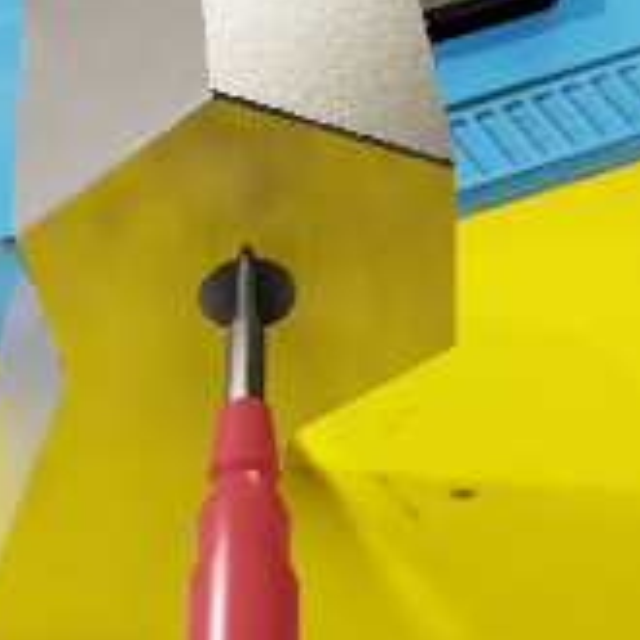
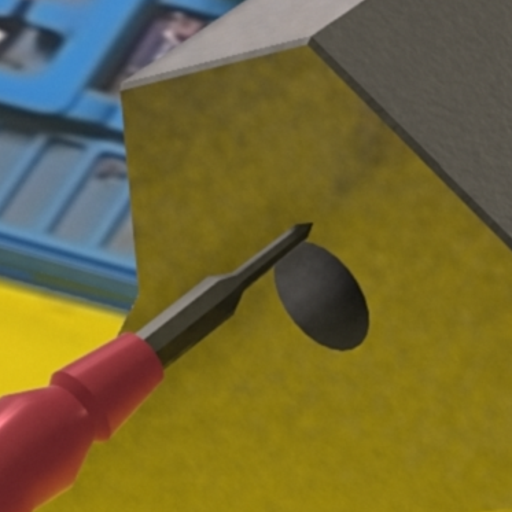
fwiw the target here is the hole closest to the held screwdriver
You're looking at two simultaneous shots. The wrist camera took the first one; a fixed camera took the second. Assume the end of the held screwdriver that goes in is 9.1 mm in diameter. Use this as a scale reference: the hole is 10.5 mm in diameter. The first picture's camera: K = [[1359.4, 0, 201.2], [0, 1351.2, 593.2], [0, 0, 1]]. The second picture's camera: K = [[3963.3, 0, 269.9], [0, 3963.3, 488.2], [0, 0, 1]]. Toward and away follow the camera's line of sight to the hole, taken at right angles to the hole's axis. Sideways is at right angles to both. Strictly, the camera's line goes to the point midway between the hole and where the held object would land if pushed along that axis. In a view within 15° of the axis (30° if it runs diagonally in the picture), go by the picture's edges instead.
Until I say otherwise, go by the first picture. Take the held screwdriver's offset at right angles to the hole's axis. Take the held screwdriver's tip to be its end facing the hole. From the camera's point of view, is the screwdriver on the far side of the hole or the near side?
The near side
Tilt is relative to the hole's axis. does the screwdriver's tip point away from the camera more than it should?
no
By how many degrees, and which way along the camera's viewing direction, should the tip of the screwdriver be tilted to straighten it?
9.0° away from the camera
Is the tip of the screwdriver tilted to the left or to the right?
The tip is tilted to the right.
